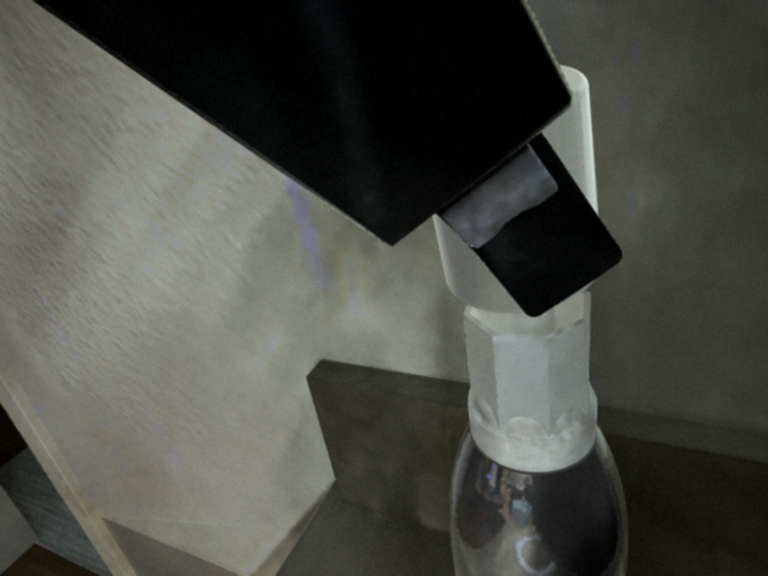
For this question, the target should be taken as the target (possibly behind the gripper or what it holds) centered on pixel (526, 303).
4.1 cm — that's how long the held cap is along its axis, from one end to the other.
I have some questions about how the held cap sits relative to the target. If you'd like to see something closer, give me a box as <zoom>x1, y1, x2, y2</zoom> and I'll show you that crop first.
<zoom>410, 180, 630, 400</zoom>
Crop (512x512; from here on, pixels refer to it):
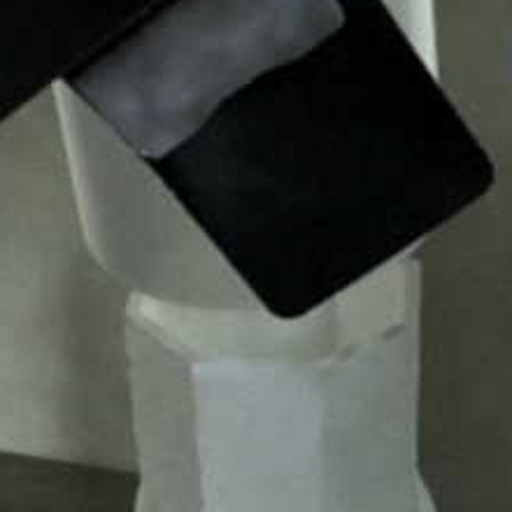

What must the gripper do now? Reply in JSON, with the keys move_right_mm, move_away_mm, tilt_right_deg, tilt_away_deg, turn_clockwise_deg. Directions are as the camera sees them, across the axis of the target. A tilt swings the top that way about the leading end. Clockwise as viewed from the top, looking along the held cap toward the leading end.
{"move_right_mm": 1.1, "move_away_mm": -5.6, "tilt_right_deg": 4, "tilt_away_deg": 8, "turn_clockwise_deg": 0}

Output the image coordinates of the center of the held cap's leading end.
(256, 195)

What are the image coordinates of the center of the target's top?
(271, 288)

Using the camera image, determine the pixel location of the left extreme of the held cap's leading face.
(84, 214)

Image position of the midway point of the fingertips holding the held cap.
(306, 124)

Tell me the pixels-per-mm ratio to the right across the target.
10.2

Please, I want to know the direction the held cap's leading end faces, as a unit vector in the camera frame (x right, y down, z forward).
[0.26, 0.78, 0.57]

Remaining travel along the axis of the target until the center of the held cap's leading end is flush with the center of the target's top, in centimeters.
0.78 cm

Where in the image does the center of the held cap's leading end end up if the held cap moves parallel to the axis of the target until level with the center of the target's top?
(259, 260)
